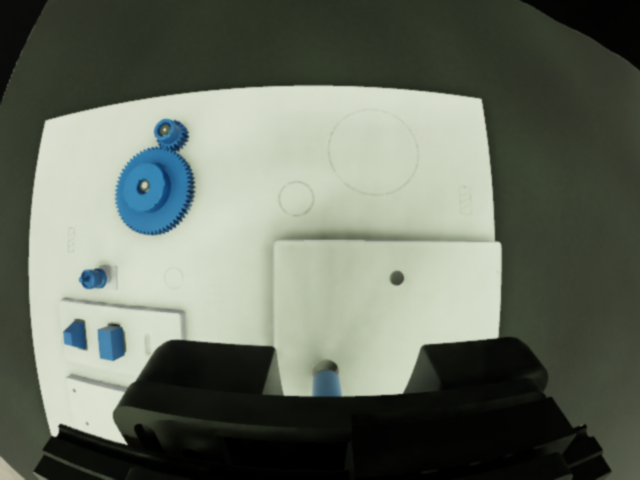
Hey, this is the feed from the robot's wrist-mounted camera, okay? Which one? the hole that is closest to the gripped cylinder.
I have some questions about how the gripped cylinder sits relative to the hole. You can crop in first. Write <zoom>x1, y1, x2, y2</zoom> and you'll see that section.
<zoom>270, 340, 370, 440</zoom>
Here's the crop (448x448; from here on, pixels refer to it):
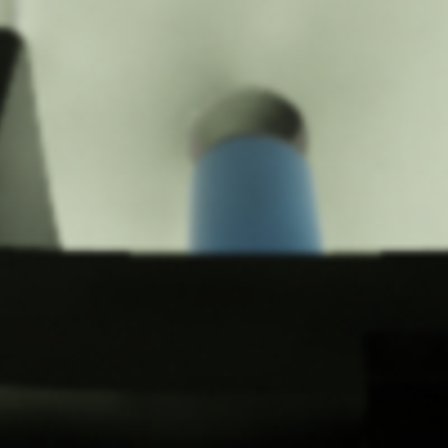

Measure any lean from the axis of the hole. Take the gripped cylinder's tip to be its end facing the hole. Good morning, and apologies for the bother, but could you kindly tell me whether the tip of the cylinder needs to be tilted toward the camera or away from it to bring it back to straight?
Away

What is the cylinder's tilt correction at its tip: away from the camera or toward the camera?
The tip needs 6.5° away from the camera.

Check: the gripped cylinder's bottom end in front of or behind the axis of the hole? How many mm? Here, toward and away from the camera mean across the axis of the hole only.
In front, 0.2 mm

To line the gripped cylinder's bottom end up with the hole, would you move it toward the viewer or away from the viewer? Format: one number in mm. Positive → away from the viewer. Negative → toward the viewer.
0.2
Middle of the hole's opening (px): (247, 142)
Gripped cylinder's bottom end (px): (251, 184)
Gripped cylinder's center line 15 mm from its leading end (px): (254, 241)
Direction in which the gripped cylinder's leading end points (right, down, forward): [0.00, -0.06, 1.00]
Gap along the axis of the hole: 16.6 mm
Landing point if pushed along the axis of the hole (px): (249, 141)
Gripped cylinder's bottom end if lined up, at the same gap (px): (249, 185)
